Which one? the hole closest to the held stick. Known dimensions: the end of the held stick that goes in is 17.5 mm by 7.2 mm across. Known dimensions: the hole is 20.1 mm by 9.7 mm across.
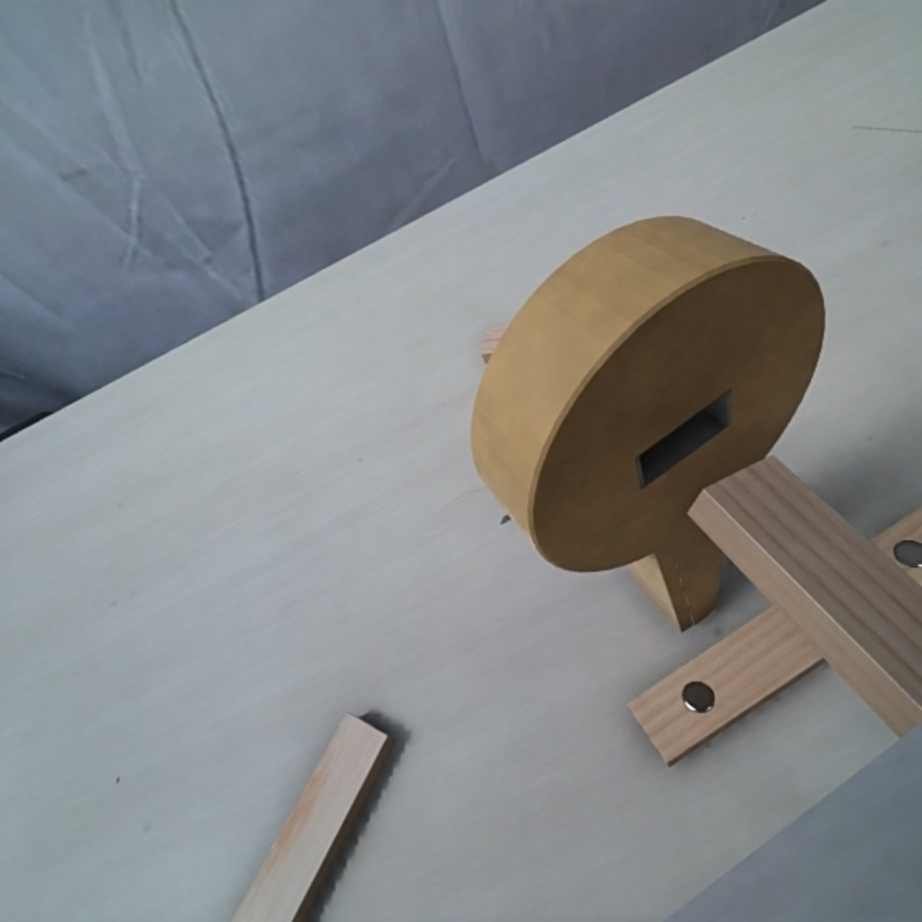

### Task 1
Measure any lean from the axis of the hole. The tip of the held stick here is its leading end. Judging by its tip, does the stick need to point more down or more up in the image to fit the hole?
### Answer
down

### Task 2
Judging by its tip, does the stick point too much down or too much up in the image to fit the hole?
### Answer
up

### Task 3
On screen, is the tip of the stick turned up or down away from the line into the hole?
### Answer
up

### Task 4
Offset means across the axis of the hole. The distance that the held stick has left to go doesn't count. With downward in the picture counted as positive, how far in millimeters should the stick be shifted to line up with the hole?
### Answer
-1.1 mm

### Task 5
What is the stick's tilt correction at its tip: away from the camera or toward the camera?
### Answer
The tip needs 8° away from the camera.

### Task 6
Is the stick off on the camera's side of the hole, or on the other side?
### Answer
the other side
